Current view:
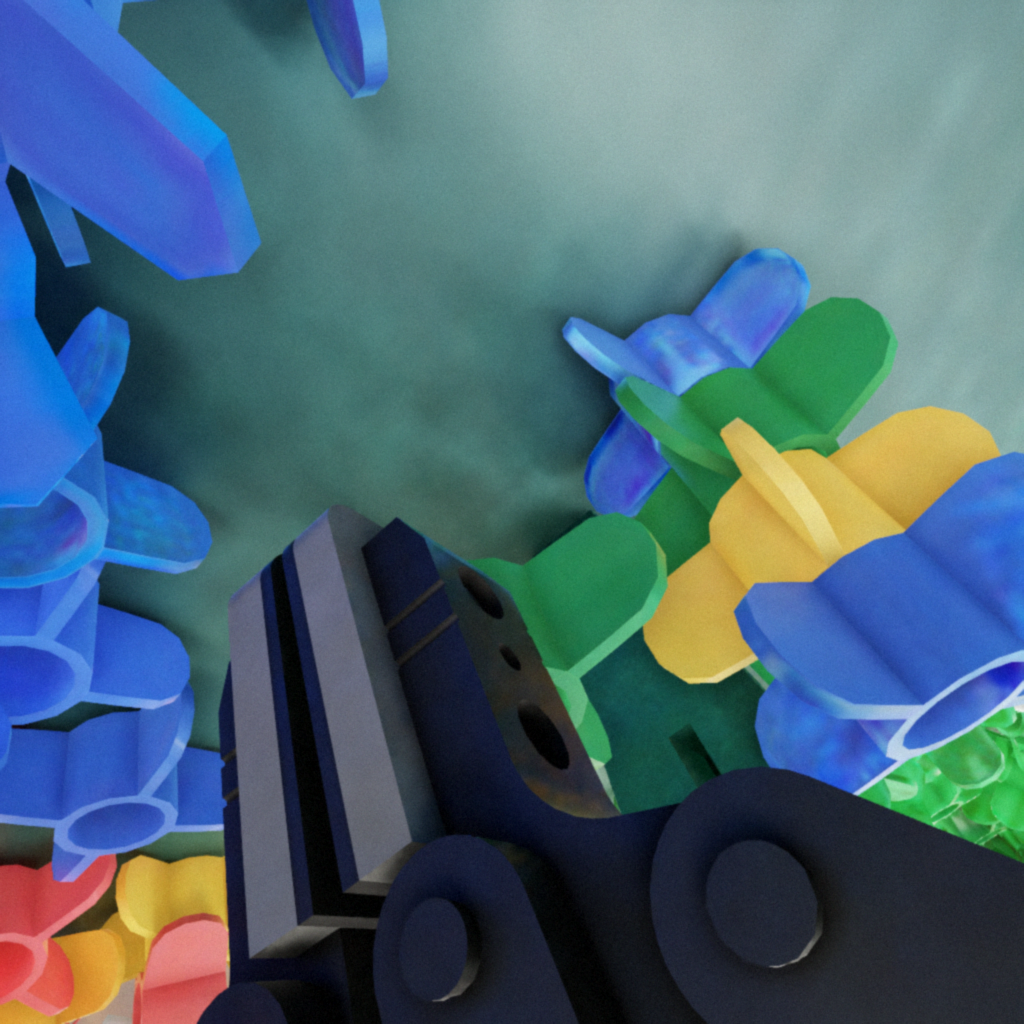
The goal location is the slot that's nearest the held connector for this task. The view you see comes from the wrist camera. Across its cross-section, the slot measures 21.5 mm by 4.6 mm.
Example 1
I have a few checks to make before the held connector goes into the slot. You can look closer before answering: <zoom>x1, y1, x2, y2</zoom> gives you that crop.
<zoom>480, 540, 840, 900</zoom>
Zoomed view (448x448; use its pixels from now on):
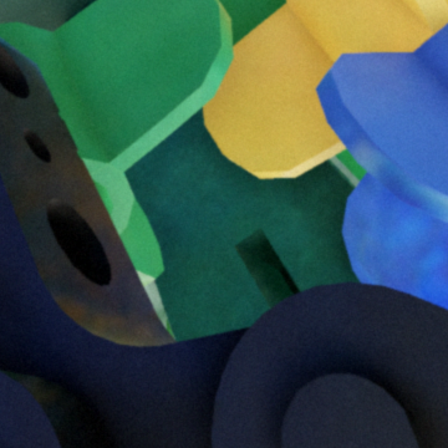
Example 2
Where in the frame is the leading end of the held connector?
[145, 236]
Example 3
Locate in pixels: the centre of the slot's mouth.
[288, 305]
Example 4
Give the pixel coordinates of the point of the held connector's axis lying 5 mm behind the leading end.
[124, 224]
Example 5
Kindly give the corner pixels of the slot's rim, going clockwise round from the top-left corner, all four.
[234, 246], [260, 227], [350, 373], [320, 393]
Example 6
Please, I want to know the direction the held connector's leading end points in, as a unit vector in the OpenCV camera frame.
[0.60, 0.51, 0.62]
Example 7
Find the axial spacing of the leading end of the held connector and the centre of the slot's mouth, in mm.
17.8 mm
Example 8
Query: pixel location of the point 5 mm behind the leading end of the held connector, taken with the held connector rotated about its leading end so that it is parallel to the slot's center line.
[126, 227]
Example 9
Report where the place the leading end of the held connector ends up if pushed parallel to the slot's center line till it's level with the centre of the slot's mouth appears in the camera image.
[204, 264]
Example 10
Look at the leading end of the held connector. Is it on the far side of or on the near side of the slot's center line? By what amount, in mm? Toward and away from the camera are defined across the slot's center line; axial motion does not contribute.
far side, 13.3 mm
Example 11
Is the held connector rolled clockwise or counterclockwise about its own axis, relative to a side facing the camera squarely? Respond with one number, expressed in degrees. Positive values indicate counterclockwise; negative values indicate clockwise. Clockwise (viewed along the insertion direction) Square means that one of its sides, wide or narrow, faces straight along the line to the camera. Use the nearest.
-31.4
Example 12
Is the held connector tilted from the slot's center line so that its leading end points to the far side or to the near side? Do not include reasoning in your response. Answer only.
near side
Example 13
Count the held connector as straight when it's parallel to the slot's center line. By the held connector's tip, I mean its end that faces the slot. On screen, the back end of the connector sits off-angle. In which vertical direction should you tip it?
Down
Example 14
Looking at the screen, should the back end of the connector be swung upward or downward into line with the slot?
downward
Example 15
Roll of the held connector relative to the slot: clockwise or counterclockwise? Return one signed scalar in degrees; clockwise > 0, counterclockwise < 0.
1.2
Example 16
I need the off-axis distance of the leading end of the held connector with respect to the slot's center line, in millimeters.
13.3 mm
